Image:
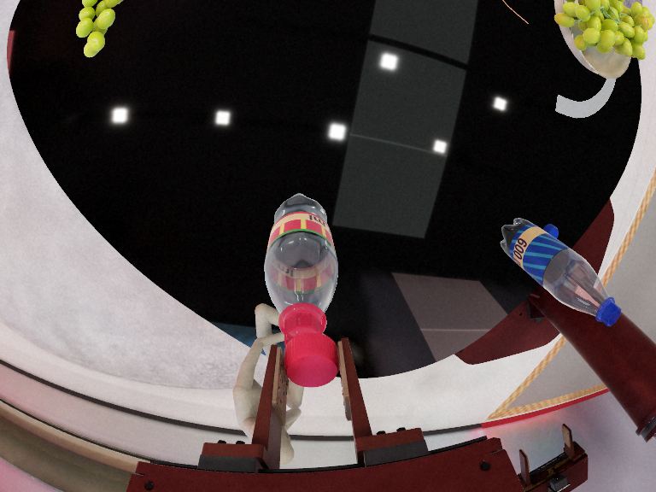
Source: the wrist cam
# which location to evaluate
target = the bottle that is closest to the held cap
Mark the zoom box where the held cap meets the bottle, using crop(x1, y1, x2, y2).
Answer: crop(260, 300, 360, 400)
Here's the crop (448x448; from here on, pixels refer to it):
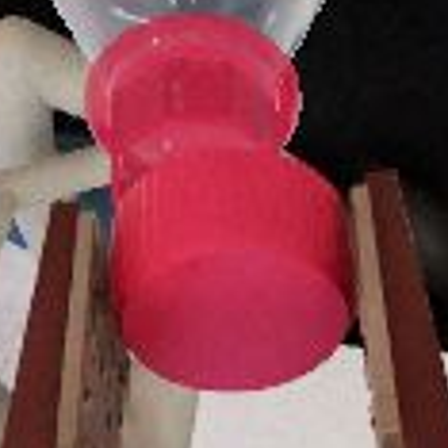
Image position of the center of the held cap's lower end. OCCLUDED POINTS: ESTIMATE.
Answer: [230, 232]
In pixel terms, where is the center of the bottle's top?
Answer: [194, 179]
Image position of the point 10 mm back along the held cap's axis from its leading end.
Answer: [233, 289]
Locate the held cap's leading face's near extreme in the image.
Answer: [227, 146]
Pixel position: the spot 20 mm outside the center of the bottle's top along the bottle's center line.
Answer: [198, 284]
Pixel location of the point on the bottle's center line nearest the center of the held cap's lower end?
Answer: [197, 251]
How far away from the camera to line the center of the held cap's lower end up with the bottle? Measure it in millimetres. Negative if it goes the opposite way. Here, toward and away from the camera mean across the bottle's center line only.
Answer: 3
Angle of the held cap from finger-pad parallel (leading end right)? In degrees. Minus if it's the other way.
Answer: -1
